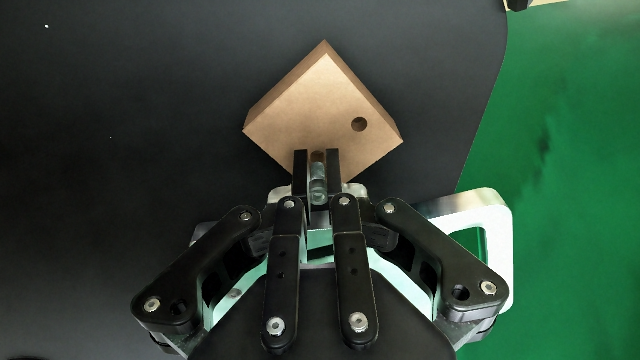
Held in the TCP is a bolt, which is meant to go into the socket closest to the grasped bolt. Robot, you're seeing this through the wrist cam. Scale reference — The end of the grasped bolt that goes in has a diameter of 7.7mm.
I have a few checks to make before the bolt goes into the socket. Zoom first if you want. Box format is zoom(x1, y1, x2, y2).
zoom(270, 110, 370, 210)
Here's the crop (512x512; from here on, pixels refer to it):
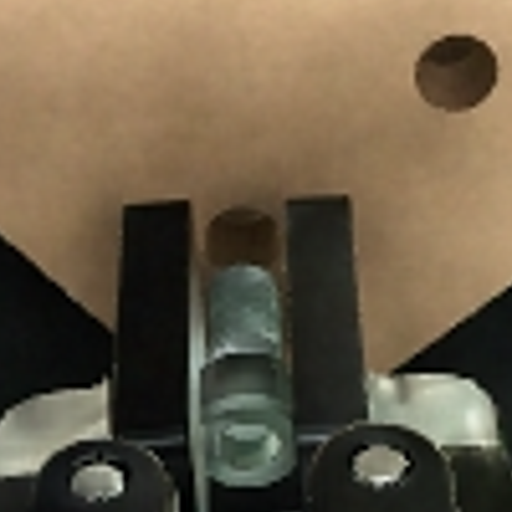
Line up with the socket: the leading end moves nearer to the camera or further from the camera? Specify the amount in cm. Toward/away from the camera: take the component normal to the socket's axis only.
0.49 cm nearer
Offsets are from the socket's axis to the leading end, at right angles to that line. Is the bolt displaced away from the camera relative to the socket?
Yes
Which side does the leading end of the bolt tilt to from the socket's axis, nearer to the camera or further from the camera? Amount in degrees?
6° nearer
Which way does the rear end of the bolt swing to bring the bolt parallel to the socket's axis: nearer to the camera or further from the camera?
Nearer
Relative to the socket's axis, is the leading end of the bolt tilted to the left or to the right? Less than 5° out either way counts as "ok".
ok
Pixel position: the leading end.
[243, 292]
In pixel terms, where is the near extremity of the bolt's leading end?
[242, 264]
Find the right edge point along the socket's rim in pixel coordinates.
[282, 240]
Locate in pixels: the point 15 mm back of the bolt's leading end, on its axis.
[245, 382]
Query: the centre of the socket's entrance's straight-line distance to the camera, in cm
20.1 cm
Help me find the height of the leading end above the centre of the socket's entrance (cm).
0.26
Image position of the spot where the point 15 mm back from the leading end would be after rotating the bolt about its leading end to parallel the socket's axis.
[245, 369]
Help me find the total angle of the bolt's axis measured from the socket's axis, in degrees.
6
